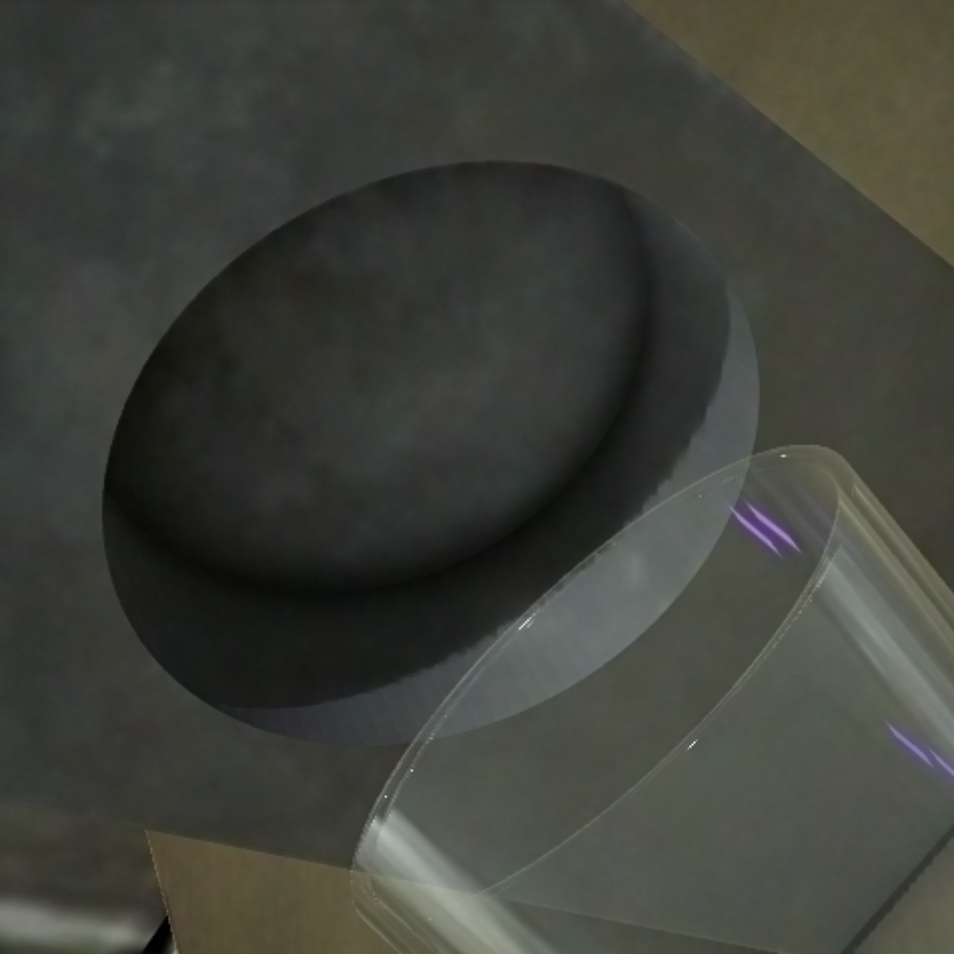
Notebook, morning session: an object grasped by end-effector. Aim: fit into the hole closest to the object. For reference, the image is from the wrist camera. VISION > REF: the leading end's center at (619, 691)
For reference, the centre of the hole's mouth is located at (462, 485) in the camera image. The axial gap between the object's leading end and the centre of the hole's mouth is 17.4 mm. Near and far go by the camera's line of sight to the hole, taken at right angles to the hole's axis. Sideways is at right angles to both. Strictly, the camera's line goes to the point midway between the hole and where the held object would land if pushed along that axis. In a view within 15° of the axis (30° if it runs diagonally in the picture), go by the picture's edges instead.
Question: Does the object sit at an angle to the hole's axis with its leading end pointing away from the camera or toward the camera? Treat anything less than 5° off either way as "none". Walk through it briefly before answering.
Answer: If it were straight, the object would be seen about 49° from end-on
It's seen about 72° from end-on
Its back end leans 72 - 49 = 23° away from the camera, so its leading end points toward the camera
Final answer: Toward

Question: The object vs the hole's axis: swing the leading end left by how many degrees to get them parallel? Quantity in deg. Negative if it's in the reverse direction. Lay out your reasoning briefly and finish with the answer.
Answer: Leading end at (619, 691)
30 mm back along its center line: (798, 883)
If it were straight, that would be at (740, 880)
The difference has a component of 49.7 px right
At about 9.48 px/mm, that's 49.7 / 9.48 = 5.2 mm
Its back end leans asin(5.2 / 30) = 10° that way, so its leading end points left
Final answer: -10

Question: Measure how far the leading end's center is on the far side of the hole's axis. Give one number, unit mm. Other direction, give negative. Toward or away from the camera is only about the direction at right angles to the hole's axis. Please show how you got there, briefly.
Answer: Leading end at (619, 691), hole at (462, 485)
Gap along the axis ≈ 17.4 mm
Pushed straight in, it lands at (562, 604)
Its miss has a component of 153.5 px away from the camera
Scale that way ≈ 6.14 px/mm
Offset = 153.5 / 6.14 = 25.0 mm
Final answer: +25.0

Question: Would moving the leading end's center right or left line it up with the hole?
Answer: Left

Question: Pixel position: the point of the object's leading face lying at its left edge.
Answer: (370, 920)

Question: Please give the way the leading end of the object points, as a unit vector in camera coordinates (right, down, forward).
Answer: [-0.66, -0.64, 0.40]

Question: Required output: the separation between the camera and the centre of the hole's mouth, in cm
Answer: 16.1 cm
